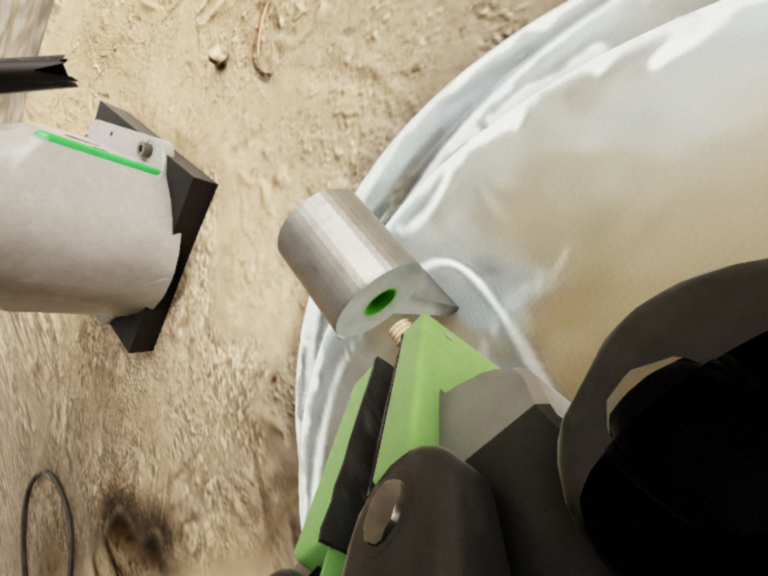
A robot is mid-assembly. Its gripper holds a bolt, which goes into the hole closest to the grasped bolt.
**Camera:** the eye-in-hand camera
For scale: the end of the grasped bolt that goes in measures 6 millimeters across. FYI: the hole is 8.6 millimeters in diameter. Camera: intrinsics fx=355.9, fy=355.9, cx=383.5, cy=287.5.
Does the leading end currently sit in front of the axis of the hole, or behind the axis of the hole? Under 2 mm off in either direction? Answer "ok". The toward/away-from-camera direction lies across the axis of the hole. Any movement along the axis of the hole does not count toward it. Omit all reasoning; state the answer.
in front
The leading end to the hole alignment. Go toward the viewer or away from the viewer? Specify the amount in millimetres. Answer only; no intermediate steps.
4 mm away
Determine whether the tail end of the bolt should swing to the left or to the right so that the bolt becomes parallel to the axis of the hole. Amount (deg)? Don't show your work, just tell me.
1° right
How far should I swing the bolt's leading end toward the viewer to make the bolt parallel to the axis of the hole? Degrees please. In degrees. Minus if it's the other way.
+3
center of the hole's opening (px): [380, 302]
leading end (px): [398, 326]
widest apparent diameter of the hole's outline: 35 px
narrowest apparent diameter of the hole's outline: 13 px
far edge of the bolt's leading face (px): [401, 329]
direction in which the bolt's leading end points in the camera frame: [-0.57, -0.70, 0.43]
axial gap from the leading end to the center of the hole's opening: 9 mm
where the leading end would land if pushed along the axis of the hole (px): [375, 297]
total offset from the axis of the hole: 4 mm
